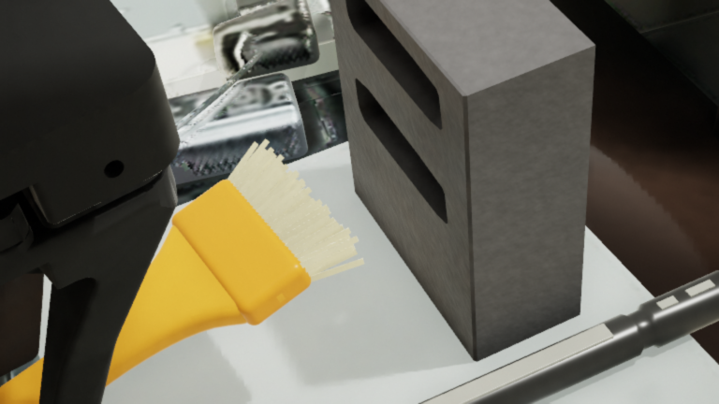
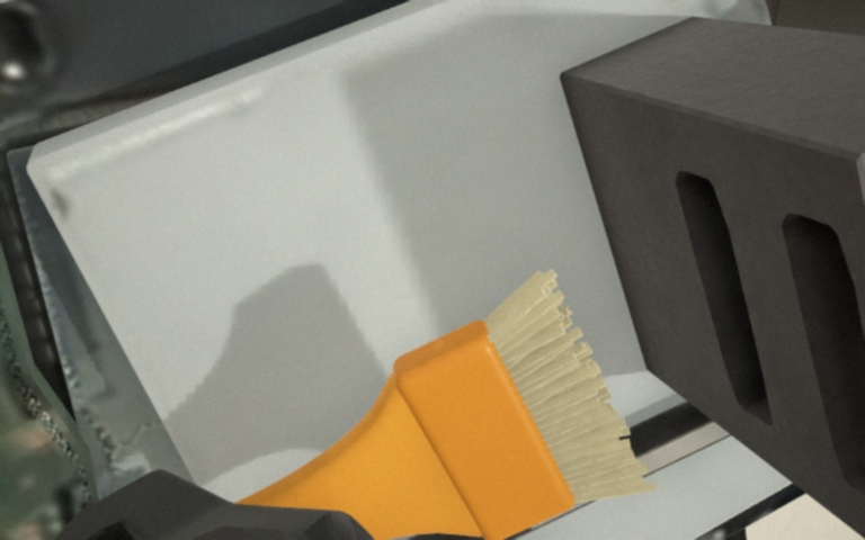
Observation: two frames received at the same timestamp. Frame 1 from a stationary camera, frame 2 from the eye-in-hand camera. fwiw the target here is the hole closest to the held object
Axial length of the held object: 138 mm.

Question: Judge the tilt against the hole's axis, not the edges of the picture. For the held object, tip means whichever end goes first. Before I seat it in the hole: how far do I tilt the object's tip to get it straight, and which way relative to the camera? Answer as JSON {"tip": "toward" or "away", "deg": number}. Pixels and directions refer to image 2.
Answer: {"tip": "away", "deg": 15}
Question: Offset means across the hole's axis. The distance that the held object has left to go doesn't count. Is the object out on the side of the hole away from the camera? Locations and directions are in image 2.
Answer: Yes
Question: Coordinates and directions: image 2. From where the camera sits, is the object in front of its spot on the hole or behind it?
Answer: behind
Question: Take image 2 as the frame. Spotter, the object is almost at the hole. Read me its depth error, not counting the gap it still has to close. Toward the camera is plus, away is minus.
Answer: -2 mm
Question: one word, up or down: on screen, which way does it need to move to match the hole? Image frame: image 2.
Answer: up
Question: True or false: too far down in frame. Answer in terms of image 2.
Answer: True
